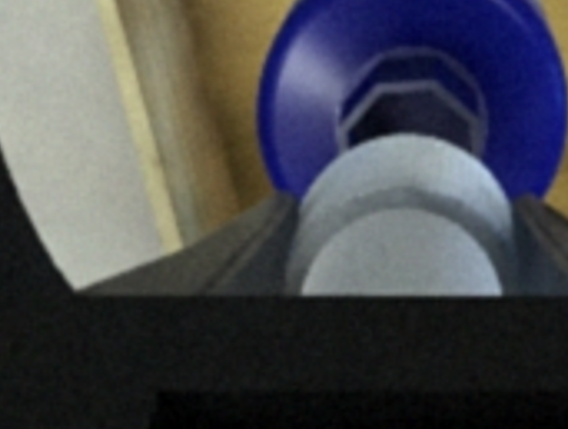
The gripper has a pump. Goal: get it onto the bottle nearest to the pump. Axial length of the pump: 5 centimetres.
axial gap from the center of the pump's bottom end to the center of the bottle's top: 28.0 mm
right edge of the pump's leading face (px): x=518, y=257
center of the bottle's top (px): x=409, y=154
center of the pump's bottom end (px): x=404, y=251
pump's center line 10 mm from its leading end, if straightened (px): x=402, y=287
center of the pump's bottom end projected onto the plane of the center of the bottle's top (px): x=409, y=170
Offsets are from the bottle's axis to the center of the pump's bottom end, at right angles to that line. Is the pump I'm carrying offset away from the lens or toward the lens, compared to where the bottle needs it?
It's offset away from the lens.
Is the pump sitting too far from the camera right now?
Yes
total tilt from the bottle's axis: 1°
